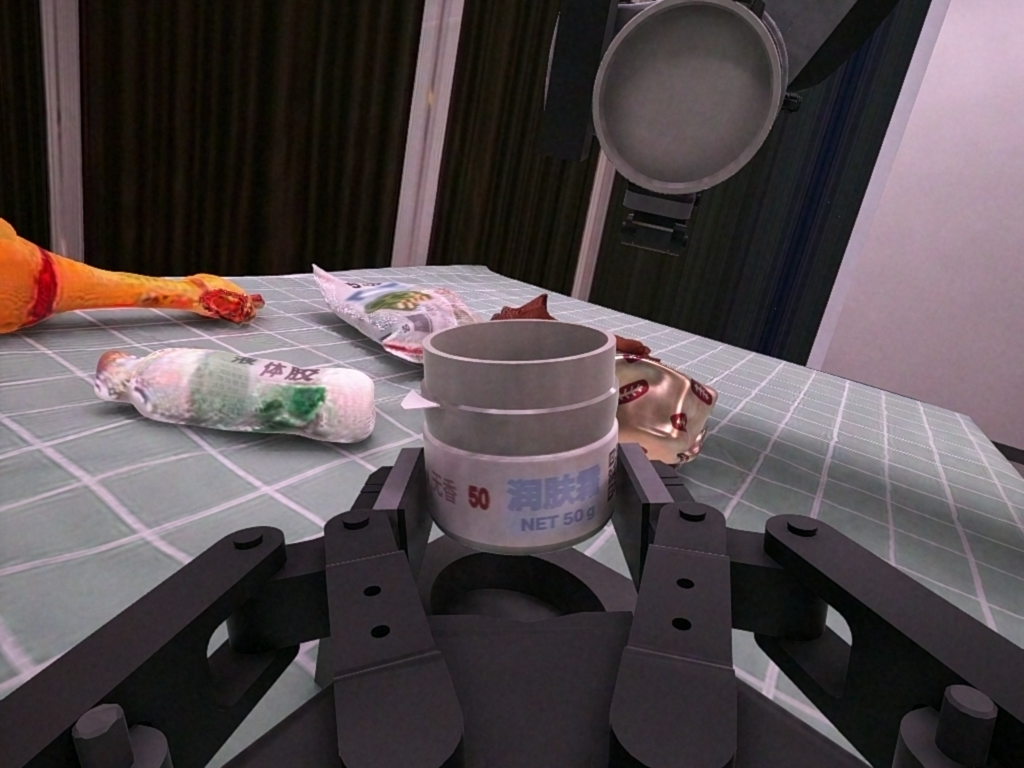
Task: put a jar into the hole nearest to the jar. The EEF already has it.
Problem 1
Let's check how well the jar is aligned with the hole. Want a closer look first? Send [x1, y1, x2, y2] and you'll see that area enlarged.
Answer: [160, 138, 790, 768]
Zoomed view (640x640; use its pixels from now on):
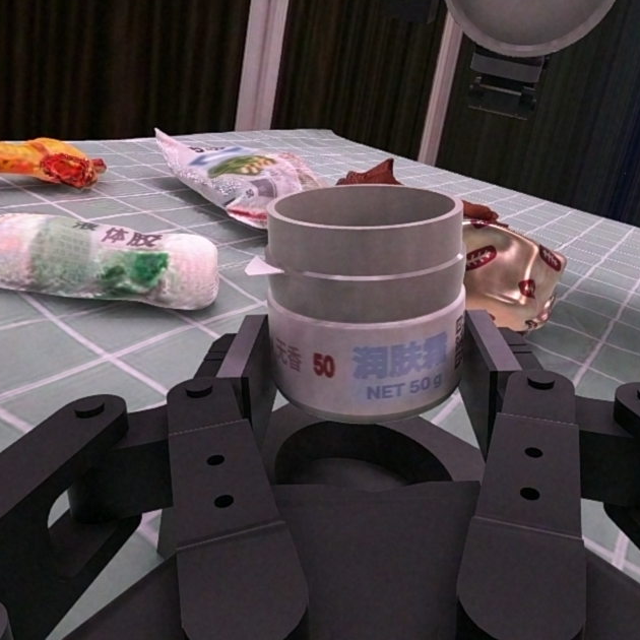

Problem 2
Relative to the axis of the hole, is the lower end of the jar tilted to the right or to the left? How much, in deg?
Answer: Right, 13 degrees
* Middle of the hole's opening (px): (366, 475)
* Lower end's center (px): (367, 376)
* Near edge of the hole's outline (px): (351, 545)
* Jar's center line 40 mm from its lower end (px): (364, 227)
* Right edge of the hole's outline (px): (458, 501)
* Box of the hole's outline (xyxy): [274, 419, 458, 550]
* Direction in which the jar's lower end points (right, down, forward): [0.02, 0.95, 0.30]
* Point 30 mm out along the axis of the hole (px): (391, 381)
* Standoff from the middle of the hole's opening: 30 mm
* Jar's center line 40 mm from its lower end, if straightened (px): (402, 231)
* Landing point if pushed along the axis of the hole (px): (344, 470)
